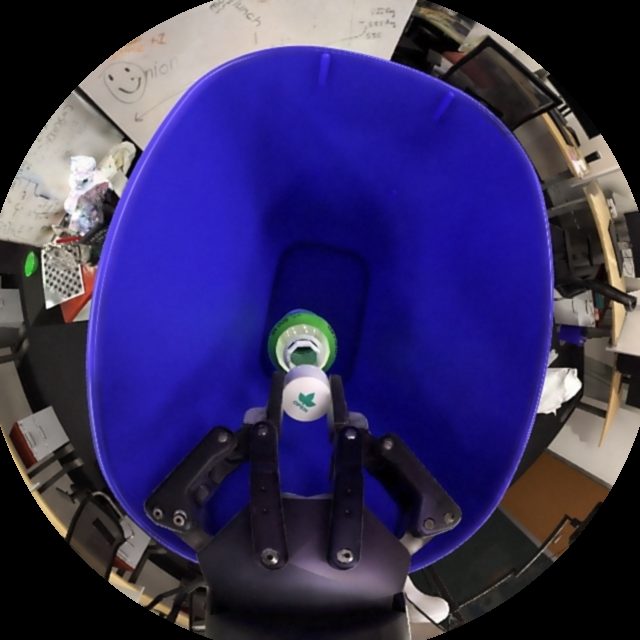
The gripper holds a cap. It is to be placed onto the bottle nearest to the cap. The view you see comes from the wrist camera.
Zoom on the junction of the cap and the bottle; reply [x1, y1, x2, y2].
[240, 300, 370, 430]
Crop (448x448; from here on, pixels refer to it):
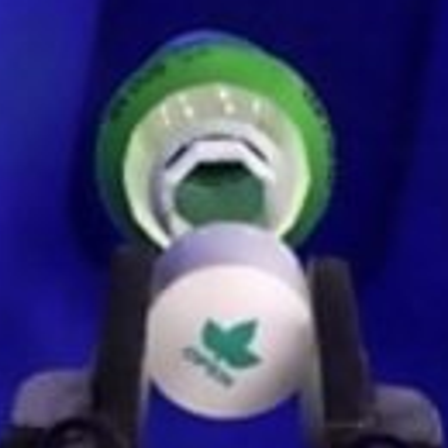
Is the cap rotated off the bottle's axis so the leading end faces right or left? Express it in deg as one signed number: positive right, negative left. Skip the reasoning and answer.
2
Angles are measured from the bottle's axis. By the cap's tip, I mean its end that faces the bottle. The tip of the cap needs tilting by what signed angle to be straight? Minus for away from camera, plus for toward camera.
-5°
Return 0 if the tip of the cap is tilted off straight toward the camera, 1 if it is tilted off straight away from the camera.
0
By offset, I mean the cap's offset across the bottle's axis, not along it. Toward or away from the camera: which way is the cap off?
Away from the camera
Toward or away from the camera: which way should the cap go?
Toward the camera
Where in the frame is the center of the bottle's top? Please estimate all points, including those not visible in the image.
(220, 209)
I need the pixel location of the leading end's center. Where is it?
(227, 295)
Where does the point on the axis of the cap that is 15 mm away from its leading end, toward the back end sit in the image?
(228, 330)
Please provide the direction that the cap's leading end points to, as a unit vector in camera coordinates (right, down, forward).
[-0.07, -0.15, 0.99]
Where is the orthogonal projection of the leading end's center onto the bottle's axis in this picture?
(222, 226)
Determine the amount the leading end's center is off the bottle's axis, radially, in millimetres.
14
